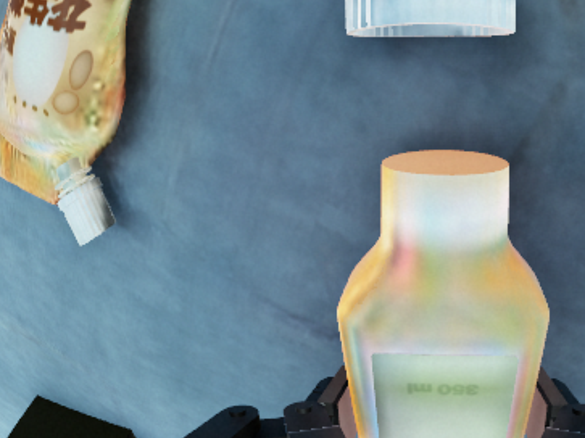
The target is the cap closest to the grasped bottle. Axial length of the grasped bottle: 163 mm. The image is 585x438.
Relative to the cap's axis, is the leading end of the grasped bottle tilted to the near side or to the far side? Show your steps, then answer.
If it were straight, the grasped bottle would be seen about 104° from end-on
It's seen about 101° from end-on
Its rear end leans 104 - 101 = 3° to the near side, so its leading end points to the far side
So: far side
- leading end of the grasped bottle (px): (445, 160)
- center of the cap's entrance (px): (430, 30)
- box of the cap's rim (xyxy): [354, 23, 508, 36]
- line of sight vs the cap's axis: 85°
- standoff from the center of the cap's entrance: 34.0 mm
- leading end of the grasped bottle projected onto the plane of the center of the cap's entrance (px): (445, 30)
